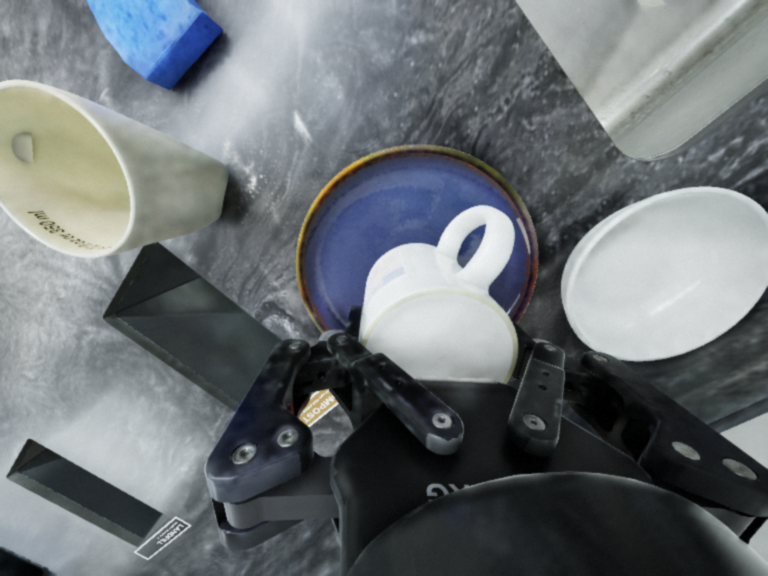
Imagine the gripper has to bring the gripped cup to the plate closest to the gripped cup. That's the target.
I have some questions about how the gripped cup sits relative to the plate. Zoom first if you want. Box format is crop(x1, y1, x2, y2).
crop(280, 130, 710, 560)
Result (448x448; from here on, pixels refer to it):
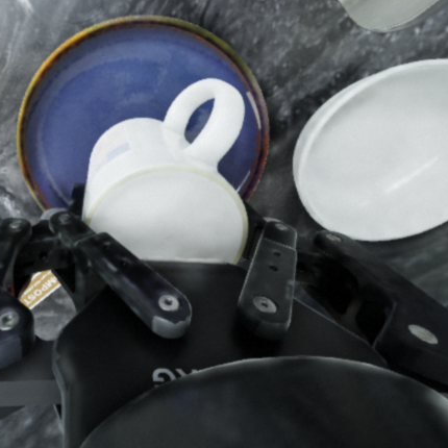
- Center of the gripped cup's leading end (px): (139, 167)
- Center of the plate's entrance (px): (137, 155)
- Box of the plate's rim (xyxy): [20, 21, 263, 253]
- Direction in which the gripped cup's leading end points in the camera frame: [-0.02, -0.37, 0.93]
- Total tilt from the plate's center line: 6°
